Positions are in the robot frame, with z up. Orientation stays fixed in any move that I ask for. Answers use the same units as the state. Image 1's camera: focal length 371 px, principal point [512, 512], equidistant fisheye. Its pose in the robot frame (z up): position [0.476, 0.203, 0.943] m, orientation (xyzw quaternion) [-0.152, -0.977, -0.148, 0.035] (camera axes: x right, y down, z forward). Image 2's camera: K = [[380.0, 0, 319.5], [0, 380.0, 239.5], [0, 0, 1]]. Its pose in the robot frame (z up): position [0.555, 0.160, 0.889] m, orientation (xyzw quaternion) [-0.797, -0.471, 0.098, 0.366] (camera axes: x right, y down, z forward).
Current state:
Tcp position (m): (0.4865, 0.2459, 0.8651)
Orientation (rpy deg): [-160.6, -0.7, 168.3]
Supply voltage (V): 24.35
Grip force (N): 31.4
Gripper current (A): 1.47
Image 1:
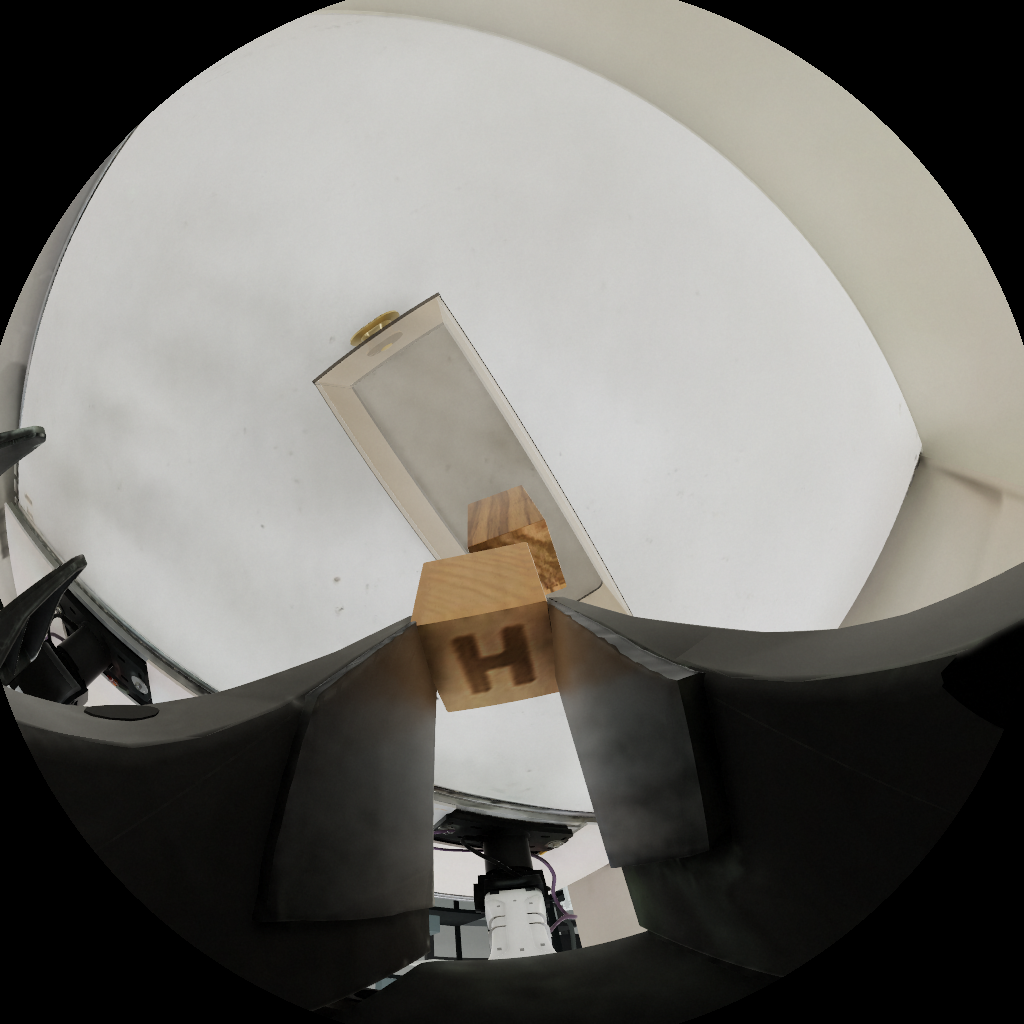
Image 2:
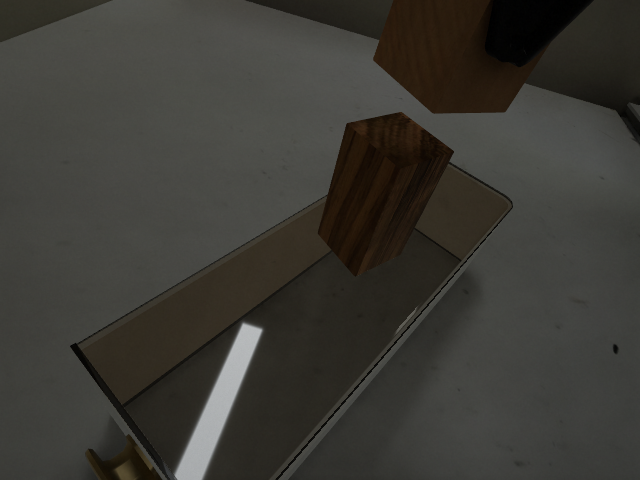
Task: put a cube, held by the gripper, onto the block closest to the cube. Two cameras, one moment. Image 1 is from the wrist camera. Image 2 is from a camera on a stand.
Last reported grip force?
31.4 N

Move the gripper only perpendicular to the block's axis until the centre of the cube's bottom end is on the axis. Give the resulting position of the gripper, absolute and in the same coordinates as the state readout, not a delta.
(0.4748, 0.2533, 0.8651)

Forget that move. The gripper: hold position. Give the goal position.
(0.4865, 0.2459, 0.8651)
